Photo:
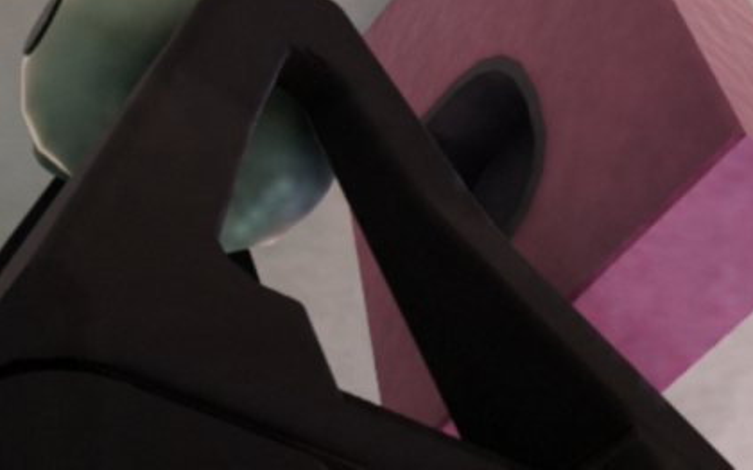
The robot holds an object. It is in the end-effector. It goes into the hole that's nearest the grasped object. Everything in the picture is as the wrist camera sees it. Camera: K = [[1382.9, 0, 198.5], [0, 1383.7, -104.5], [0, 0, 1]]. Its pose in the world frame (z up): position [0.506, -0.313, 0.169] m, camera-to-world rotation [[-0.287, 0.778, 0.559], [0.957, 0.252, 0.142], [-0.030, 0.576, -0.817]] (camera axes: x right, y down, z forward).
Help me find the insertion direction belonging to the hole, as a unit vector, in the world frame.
[0.25, 0.97, 0.00]
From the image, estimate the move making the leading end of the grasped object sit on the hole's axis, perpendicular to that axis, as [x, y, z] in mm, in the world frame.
[1.8, -0.5, -13.6]
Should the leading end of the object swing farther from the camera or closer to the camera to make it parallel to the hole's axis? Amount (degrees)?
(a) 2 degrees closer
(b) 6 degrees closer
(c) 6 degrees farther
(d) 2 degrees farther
c
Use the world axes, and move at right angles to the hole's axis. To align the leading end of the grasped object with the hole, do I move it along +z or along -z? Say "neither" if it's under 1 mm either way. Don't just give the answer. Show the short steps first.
Move down in the image ≈ -7.1 mm, along [0.75, -0.20, 0.63]
Move farther from the camera ≈ 11.7 mm, along [0.61, -0.16, -0.78]
z: -7.1 × 0.63 + 11.7 × -0.78 = -13.6 mm
Answer: -z
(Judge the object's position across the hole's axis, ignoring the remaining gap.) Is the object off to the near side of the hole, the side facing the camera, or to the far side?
near
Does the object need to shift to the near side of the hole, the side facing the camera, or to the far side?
far
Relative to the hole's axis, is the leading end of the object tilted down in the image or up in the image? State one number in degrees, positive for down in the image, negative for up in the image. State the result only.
4
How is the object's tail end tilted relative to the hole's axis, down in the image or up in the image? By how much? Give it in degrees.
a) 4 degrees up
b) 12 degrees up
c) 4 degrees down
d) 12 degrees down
a
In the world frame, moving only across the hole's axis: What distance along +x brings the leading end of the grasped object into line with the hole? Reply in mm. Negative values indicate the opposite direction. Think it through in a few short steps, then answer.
Move down in the image ≈ -7.1 mm, along [0.75, -0.20, 0.63]
Move farther from the camera ≈ 11.7 mm, along [0.61, -0.16, -0.78]
x: -7.1 × 0.75 + 11.7 × 0.61 = 1.8 mm
Answer: 1.8
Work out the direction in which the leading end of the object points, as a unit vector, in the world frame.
[0.24, 0.96, 0.13]
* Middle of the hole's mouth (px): (458, 178)
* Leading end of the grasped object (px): (321, 181)
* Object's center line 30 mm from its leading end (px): (89, 50)
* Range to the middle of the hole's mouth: 17.9 cm
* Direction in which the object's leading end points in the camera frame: [0.85, 0.51, 0.16]
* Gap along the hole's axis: 22.5 mm
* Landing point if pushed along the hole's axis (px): (482, 256)
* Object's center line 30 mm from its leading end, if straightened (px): (84, 72)
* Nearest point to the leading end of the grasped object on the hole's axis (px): (307, 106)
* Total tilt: 8 degrees
